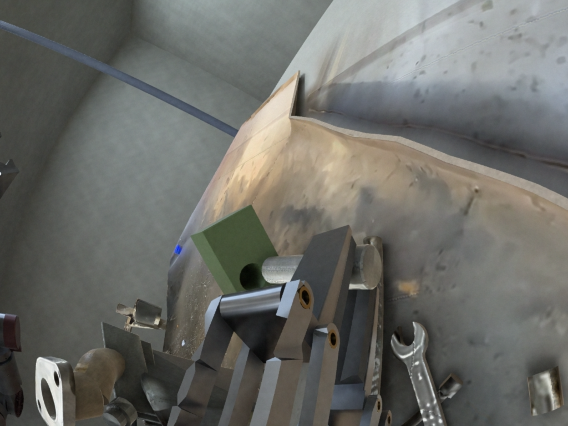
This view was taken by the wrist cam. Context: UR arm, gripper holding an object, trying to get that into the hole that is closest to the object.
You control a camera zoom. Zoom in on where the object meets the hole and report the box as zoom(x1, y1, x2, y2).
zoom(200, 230, 300, 330)
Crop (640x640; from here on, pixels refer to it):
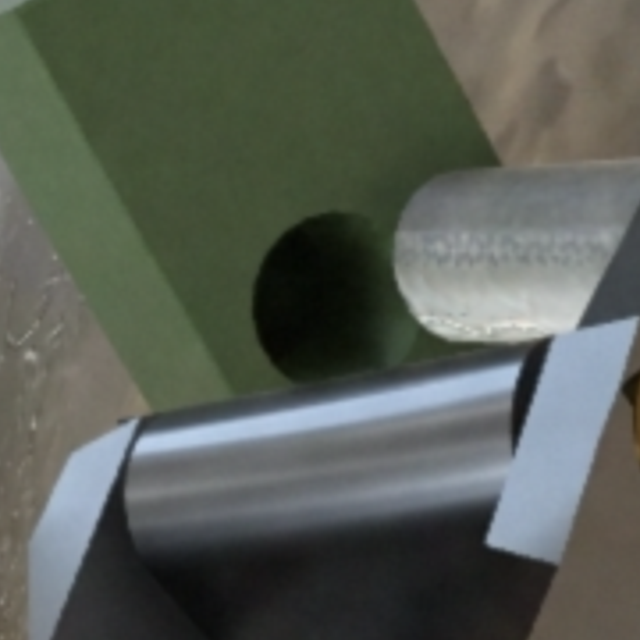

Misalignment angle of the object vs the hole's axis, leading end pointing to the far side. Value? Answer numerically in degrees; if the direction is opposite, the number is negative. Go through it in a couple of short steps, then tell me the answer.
Leading end at [455, 255]
20 mm back along its center line: [594, 253]
If it were straight, that would be at [548, 264]
The difference has a component of 48.3 px to the far side
At about 9.04 px/mm, that's 48.3 / 9.04 = 5.3 mm
Its back end leans asin(5.3 / 20) = 15° that way, so its leading end points to the near side
Final answer: -15

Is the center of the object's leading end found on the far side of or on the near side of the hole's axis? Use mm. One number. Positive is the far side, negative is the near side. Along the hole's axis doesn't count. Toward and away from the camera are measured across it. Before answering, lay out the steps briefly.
Leading end at [455, 255], hole at [338, 303]
Gap along the axis ≈ 3.7 mm
Pushed straight in, it lands at [439, 254]
Its miss has a component of 93.4 px to the far side
Scale that way ≈ 8.68 px/mm
Offset = 93.4 / 8.68 = 10.8 mm
Final answer: 10.8

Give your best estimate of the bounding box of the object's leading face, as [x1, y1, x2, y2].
[390, 170, 516, 340]

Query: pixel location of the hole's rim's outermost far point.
[422, 314]

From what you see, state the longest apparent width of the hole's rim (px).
184

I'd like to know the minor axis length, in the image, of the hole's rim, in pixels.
169

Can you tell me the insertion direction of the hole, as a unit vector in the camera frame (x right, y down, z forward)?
[-0.48, 0.13, 0.87]

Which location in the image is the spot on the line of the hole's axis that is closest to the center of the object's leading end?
[353, 306]
